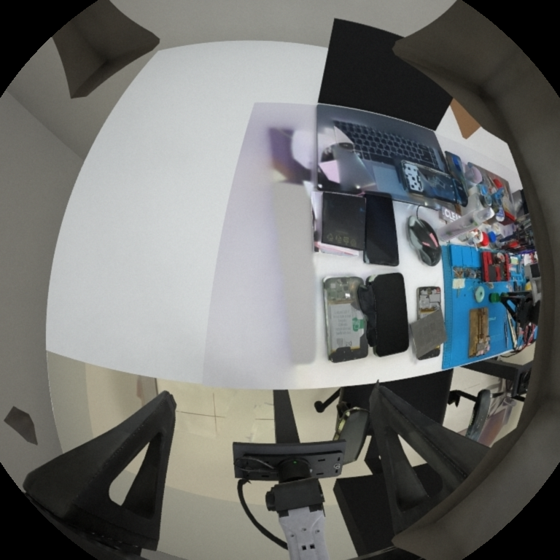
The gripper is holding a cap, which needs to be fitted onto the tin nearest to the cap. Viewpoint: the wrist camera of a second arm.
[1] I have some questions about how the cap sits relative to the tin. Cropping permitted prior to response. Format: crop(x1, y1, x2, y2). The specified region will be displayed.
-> crop(450, 260, 550, 360)
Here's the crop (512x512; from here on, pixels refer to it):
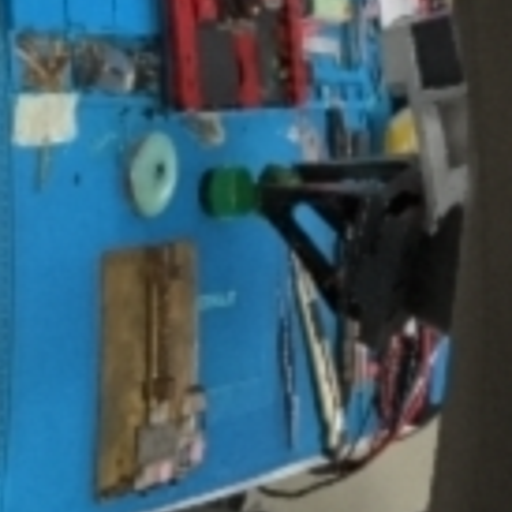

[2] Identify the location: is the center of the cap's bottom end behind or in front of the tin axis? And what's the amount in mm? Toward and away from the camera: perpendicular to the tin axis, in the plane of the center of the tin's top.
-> Can't tell exactly from this view: somewhere between 5.0 mm in front and 12.0 mm behind. A closer look or another angle would help.
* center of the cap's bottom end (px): (265, 190)
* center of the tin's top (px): (243, 190)
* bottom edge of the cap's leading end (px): (259, 218)
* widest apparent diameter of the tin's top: 52 px
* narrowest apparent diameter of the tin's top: 25 px
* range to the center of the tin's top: 69.4 cm

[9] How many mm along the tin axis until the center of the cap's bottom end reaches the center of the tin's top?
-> Unclear from this far: probably 0 to 27 mm. A closer look would settle it.
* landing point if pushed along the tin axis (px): (252, 191)
